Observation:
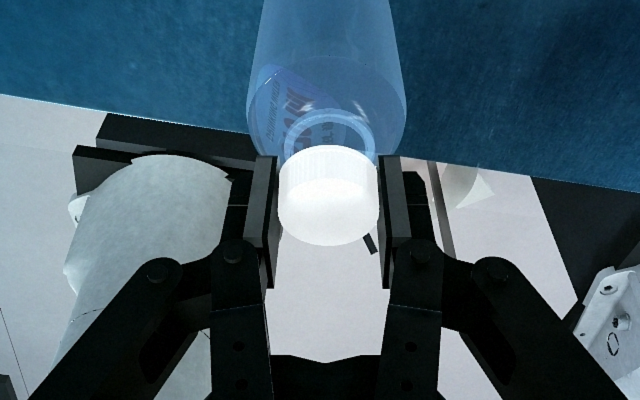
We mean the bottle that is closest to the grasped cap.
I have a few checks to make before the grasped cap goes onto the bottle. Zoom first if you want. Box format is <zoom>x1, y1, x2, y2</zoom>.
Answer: <zoom>240, 30, 450, 240</zoom>
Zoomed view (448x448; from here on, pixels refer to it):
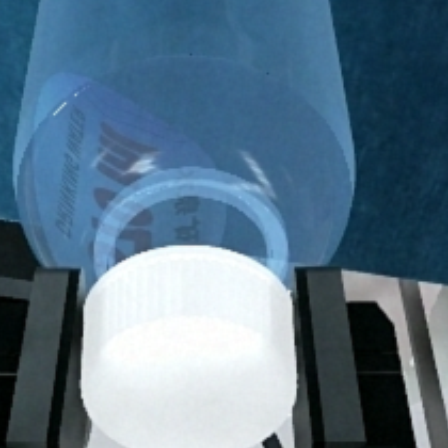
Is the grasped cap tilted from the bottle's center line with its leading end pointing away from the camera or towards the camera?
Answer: towards
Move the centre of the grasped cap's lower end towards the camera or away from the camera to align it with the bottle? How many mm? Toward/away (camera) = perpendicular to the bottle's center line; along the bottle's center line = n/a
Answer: away, 2.0 mm
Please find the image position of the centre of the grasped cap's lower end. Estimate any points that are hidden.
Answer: (188, 322)
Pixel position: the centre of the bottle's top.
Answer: (191, 260)
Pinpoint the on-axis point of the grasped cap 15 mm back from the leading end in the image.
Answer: (189, 398)
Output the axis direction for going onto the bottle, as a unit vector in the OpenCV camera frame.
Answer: [0.01, -0.68, 0.73]
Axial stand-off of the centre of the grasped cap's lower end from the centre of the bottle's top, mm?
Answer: 17.4 mm
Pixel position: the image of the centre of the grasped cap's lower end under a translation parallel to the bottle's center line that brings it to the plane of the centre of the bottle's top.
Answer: (188, 251)
